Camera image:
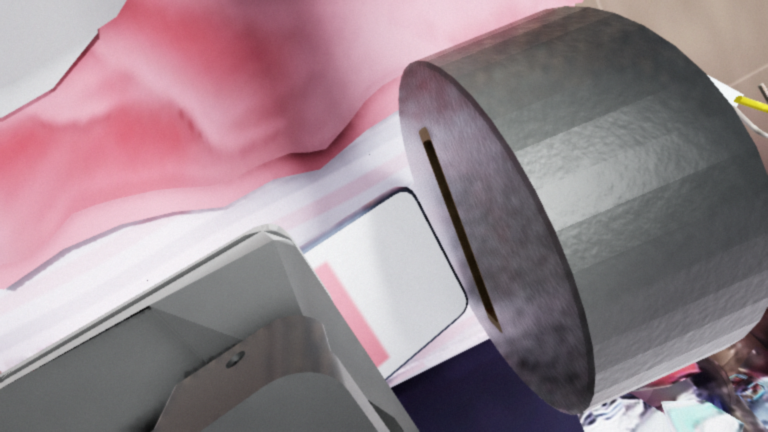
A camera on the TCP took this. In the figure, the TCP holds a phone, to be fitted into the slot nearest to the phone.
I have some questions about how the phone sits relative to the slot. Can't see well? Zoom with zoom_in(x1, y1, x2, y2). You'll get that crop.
zoom_in(260, 90, 600, 430)
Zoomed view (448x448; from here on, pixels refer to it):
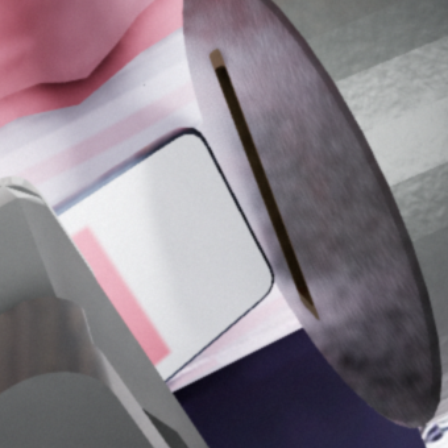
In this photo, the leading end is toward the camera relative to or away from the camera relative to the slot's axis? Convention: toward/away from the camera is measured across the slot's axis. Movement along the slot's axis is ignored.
Away
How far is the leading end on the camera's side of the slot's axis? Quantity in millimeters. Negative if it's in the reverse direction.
-27.8
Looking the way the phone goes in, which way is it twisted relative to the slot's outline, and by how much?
Clockwise, 7°
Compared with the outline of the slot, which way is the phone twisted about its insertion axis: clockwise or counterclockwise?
It's twisted clockwise.
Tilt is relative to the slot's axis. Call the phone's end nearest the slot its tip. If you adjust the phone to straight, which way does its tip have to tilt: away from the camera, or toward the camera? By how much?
Toward the camera, 12 degrees
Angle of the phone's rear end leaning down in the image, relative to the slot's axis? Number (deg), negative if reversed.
13
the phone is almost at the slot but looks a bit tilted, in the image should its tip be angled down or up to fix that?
its tip should be angled down.
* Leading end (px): [236, 205]
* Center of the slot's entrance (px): [264, 188]
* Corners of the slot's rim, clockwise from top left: [214, 69], [224, 63], [315, 309], [297, 291]
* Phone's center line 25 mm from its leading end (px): [184, 244]
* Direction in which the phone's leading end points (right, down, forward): [0.80, -0.54, 0.27]
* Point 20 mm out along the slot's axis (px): [204, 214]
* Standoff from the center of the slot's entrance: 5.5 mm
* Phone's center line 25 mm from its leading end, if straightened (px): [175, 231]
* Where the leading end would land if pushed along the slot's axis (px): [250, 199]
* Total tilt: 18°
